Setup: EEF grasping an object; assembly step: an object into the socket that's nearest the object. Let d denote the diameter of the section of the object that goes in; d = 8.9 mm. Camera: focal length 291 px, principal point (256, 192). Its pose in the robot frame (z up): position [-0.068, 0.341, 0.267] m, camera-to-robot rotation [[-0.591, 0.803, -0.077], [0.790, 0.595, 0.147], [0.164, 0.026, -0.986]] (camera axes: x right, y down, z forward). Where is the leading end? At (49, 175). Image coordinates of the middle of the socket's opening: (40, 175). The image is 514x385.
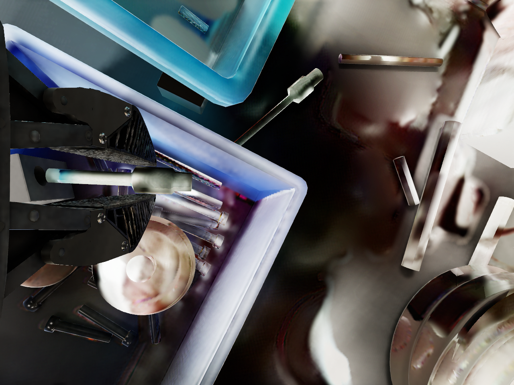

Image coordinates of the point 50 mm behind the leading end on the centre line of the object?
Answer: (132, 179)
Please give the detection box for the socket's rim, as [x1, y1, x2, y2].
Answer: [34, 165, 46, 185]
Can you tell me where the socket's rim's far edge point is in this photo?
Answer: (46, 174)
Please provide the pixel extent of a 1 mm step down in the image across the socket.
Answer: 1.6
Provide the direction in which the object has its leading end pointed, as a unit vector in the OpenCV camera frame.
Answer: [-0.99, -0.04, -0.16]
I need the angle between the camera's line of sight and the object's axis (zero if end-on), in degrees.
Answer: 63°
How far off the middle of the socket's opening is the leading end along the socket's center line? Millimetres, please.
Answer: 6.0 mm
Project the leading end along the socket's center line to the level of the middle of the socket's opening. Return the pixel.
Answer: (39, 177)
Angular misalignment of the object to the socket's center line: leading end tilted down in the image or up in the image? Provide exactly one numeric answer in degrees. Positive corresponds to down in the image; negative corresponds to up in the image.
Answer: -15
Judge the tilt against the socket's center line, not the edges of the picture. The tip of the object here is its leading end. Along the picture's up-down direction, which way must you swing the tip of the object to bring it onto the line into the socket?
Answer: Downward
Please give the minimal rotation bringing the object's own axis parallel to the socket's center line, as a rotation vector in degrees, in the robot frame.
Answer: [0, 0, 15]
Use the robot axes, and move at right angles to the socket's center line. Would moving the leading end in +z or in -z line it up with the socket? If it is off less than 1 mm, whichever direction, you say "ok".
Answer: -z
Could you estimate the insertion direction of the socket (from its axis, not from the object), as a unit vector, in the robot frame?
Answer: [0.75, -0.66, 0.00]
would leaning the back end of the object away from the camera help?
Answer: yes
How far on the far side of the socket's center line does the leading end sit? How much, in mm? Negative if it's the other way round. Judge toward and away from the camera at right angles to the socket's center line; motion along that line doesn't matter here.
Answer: -2.3
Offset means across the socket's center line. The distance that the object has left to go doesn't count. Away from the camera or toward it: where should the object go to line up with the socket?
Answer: Away from it
